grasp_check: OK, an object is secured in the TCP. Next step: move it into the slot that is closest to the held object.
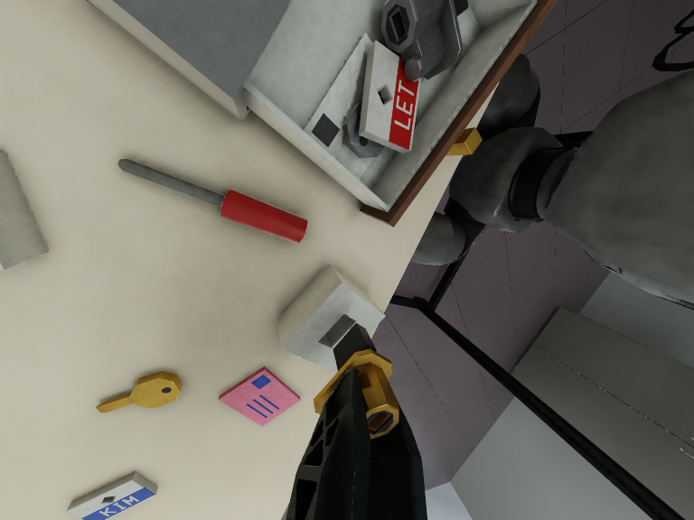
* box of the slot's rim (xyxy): [318, 313, 356, 348]
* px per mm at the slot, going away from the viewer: 0.9
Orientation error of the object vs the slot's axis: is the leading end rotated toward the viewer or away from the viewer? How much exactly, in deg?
away, 7 degrees
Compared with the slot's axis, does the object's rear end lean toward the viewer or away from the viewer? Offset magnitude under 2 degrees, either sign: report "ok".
toward
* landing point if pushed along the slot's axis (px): (340, 321)
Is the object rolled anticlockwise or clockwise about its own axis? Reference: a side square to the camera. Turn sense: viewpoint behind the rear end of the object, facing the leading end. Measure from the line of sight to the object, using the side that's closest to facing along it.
anticlockwise
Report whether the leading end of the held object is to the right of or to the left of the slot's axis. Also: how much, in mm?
right, 5 mm
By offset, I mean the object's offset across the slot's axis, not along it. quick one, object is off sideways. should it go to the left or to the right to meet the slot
to the left
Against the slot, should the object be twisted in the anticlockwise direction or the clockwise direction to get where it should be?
clockwise
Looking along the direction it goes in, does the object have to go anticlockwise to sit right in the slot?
No
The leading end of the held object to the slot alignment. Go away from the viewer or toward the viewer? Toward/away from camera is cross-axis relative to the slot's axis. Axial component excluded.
away
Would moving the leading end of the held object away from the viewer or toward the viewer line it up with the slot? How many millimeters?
away, 7 mm
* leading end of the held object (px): (349, 338)
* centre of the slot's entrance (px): (337, 331)
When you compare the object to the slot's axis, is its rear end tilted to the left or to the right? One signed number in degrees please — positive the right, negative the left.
-6
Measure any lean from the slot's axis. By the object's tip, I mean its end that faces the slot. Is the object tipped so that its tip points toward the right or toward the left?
Its tip points toward the right.
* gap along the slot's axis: 19 mm
